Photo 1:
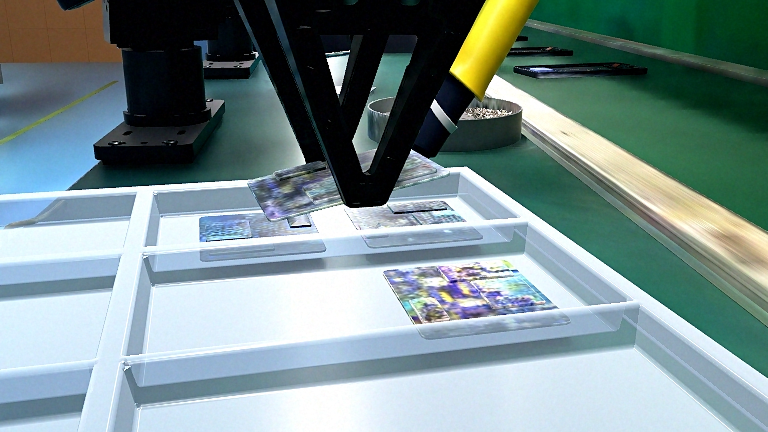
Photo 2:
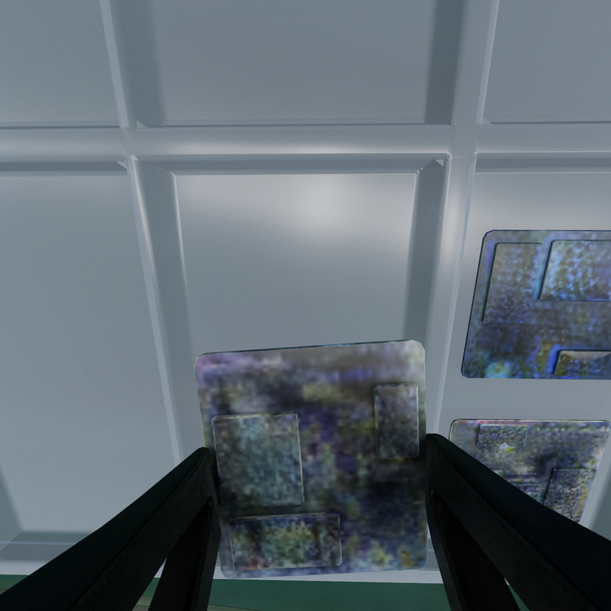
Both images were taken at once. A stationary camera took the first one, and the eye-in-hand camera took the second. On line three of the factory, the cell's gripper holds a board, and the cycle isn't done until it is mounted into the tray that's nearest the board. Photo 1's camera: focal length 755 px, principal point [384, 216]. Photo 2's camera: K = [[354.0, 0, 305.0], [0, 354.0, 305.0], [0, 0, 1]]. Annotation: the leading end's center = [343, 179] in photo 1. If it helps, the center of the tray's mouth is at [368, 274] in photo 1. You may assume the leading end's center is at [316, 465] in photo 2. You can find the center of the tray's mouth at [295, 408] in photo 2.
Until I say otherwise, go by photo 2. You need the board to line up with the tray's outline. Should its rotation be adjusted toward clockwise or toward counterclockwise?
It should be adjusted toward clockwise.
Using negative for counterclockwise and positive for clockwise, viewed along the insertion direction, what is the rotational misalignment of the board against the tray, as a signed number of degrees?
-4°
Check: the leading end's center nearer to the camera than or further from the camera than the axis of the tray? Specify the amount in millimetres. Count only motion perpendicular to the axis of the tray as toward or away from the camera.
Nearer, 8.3 mm
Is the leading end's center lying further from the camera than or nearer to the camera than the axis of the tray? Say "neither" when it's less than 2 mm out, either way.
Nearer
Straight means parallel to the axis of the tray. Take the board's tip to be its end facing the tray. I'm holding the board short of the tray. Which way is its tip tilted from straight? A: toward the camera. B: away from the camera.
B
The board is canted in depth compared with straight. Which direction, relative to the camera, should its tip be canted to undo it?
Toward the camera
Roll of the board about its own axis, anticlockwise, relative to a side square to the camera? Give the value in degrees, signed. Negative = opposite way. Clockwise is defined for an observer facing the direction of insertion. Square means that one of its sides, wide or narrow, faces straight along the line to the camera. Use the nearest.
2
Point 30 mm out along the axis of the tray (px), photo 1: [368, 199]
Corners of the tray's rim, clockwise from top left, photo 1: [141, 252], [528, 221], [634, 300], [122, 355]
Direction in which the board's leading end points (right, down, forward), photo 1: [0.17, 0.93, 0.33]
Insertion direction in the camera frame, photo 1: [0.00, 0.95, 0.31]
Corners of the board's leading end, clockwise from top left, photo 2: [193, 353], [423, 338], [427, 566], [222, 576]
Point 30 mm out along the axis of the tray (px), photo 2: [290, 470]
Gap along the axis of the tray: 36.1 mm
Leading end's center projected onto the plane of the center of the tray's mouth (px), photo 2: [315, 389]
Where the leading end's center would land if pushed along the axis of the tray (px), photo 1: [344, 269]
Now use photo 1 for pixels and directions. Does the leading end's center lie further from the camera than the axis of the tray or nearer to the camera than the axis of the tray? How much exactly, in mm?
Further, 5.7 mm
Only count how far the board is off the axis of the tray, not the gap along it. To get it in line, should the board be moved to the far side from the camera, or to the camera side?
To the camera side, 5.7 mm.
